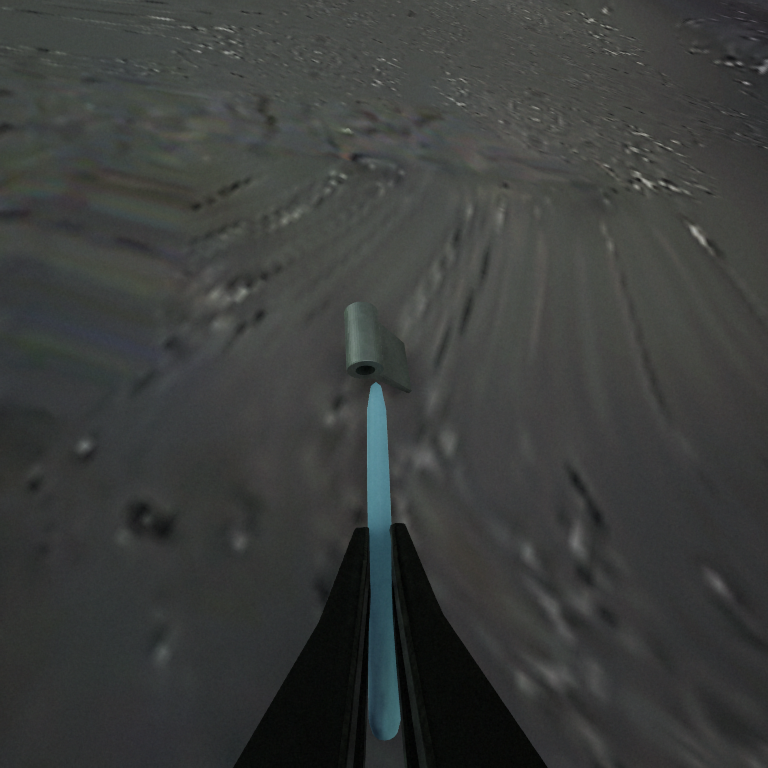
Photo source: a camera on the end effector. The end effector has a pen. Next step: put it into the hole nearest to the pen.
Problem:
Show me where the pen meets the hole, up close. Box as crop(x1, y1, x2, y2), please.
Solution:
crop(300, 320, 410, 430)
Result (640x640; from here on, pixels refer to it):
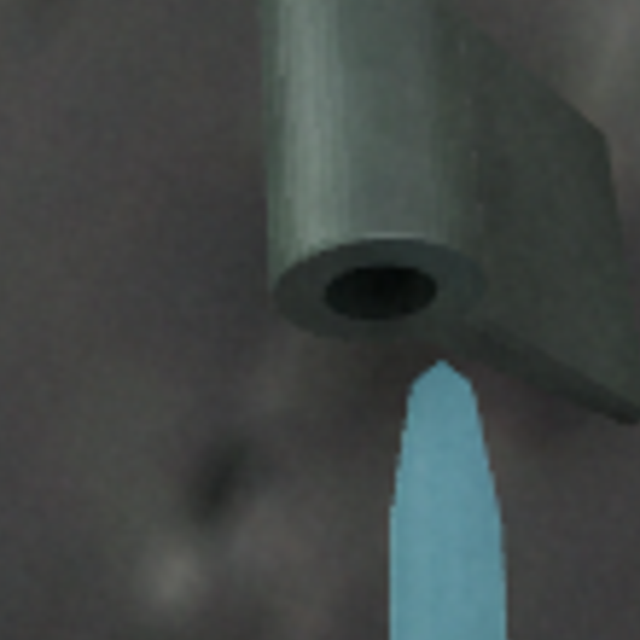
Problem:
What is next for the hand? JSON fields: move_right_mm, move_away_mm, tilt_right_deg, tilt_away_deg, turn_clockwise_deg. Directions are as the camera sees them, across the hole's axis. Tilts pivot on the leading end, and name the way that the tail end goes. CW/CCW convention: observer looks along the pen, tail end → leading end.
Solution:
{"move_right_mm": -4.1, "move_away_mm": -1.6, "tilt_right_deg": 3, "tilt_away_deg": -4, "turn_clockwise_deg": 0}
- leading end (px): (440, 360)
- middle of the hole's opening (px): (380, 293)
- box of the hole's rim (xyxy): [323, 264, 437, 320]
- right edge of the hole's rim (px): (438, 288)
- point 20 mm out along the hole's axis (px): (399, 542)
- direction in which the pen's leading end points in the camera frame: [-0.04, -0.93, 0.37]
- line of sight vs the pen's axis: 67.9 deg
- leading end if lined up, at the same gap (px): (385, 355)
